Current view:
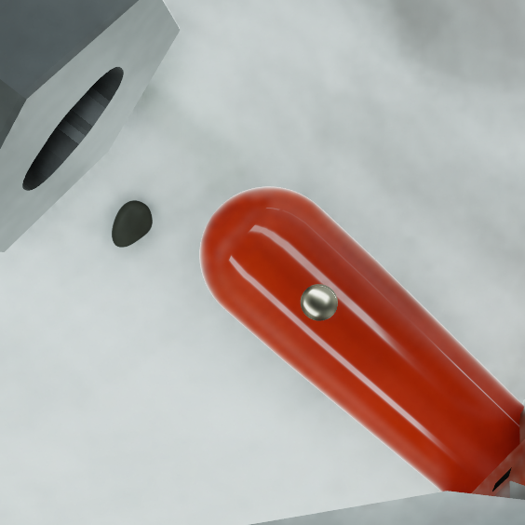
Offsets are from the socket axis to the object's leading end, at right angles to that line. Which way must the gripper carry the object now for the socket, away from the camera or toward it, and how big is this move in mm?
Toward the camera, 1.9 mm.
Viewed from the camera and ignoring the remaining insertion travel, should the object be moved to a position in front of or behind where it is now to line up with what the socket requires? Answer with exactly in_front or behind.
in_front
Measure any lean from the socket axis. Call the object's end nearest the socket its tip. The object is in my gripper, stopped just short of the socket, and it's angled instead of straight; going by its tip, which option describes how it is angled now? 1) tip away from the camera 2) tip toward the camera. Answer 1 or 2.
2
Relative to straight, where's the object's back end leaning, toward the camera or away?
It's leaning away from the camera.
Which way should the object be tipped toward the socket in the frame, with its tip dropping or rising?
dropping
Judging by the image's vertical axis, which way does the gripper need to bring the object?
Down
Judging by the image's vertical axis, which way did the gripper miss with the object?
Up
